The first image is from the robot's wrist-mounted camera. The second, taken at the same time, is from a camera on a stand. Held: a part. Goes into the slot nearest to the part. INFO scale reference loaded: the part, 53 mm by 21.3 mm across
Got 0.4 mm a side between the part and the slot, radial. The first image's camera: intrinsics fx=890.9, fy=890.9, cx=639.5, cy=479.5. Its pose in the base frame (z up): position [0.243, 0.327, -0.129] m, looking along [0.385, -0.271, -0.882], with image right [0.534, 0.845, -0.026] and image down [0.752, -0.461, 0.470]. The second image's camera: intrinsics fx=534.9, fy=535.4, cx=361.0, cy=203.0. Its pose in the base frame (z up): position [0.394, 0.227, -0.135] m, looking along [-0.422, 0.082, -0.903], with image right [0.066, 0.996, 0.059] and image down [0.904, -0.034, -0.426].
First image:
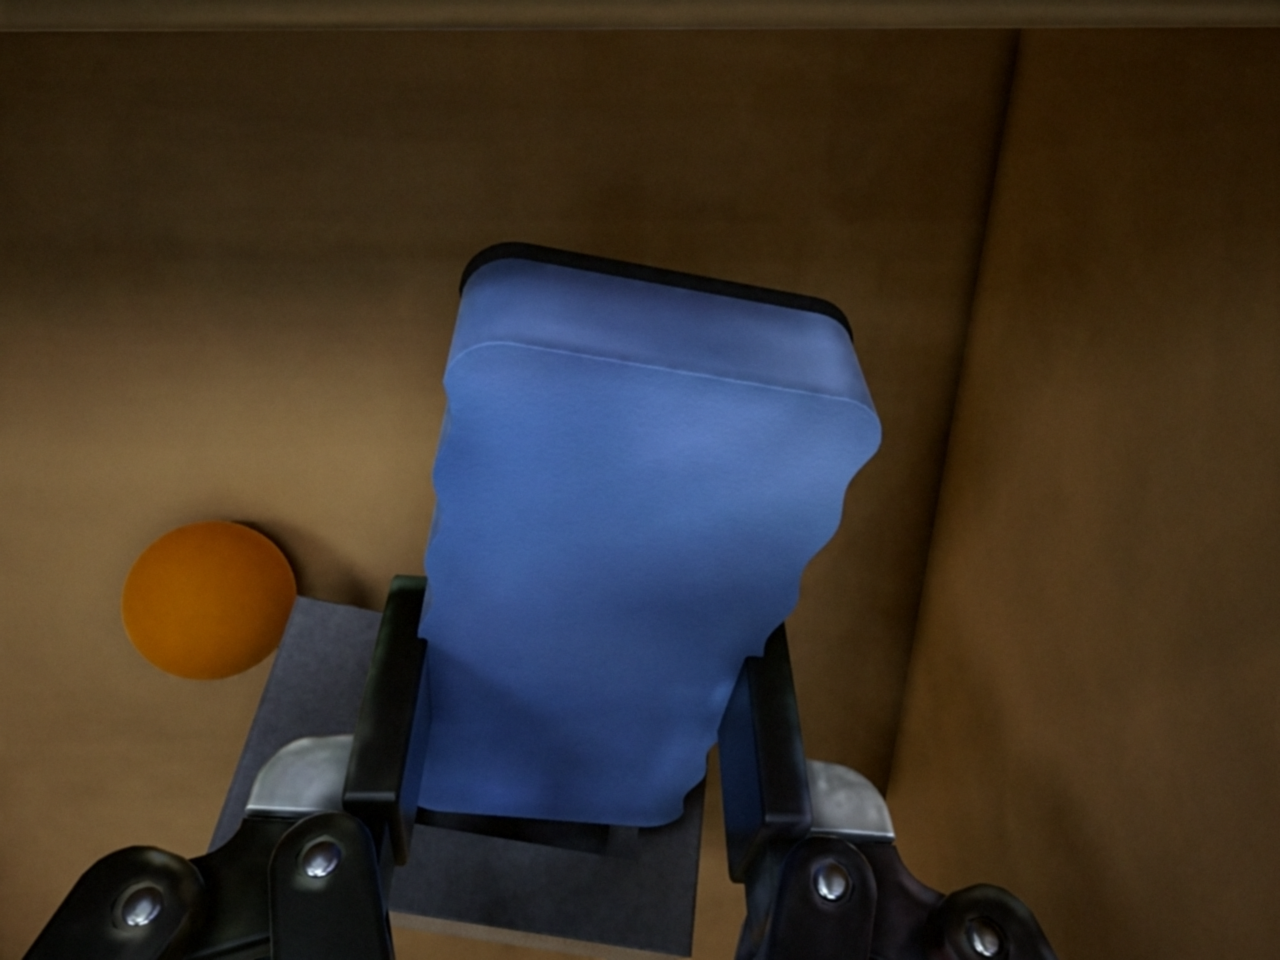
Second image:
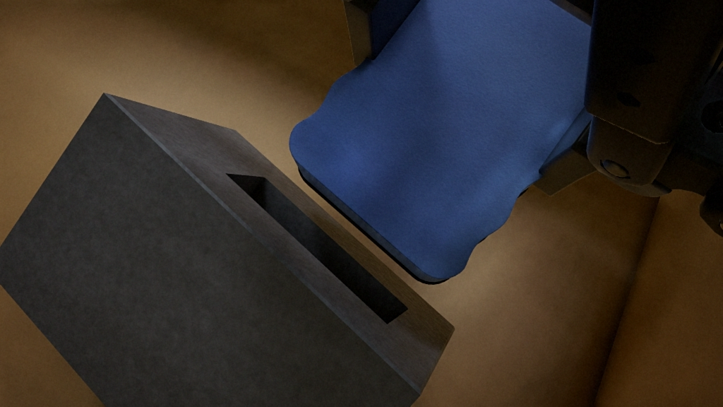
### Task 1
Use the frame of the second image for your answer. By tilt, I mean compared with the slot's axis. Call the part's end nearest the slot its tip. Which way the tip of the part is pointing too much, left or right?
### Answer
It points too much to the left.
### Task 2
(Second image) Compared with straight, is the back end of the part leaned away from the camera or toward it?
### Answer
Away from the camera
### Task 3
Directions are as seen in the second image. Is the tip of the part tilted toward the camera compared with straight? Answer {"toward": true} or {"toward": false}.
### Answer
{"toward": true}
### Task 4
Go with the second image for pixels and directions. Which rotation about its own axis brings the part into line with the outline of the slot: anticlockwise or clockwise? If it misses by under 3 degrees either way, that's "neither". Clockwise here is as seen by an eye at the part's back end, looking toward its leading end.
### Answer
clockwise
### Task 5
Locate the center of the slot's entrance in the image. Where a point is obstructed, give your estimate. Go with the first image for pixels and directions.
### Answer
(516, 782)
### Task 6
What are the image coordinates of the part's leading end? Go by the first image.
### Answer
(544, 769)
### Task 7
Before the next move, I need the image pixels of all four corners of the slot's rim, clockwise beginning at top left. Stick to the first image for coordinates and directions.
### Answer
(399, 706), (649, 751), (636, 860), (369, 816)
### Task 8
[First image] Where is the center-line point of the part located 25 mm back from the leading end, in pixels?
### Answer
(565, 699)
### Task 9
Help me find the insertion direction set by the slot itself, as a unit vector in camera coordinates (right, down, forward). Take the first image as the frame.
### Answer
[-0.21, 0.48, 0.85]
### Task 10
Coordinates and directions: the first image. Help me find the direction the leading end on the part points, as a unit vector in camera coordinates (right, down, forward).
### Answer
[-0.22, 0.72, 0.66]
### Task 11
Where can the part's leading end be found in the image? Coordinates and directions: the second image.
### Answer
(358, 224)
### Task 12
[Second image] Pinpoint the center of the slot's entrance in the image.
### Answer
(319, 242)
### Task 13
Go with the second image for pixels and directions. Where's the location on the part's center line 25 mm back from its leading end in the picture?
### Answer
(423, 151)
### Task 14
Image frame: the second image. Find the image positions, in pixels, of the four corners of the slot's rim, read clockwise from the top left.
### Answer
(223, 171), (264, 177), (408, 308), (389, 326)
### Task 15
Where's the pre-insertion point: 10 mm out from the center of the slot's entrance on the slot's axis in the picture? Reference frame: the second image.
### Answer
(343, 211)
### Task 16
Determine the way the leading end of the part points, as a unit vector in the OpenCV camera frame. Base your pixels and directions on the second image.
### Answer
[-0.66, 0.74, -0.12]
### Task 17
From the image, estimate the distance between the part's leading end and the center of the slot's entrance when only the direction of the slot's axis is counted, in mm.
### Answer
9.7
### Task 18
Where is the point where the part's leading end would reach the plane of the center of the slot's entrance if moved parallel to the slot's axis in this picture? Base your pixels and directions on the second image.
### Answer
(334, 254)
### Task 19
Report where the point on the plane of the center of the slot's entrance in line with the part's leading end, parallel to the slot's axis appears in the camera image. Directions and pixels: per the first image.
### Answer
(539, 778)
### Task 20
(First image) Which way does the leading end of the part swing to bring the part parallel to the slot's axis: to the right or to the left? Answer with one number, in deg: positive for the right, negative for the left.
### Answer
1
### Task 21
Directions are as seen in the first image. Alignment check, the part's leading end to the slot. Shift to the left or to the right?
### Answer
left
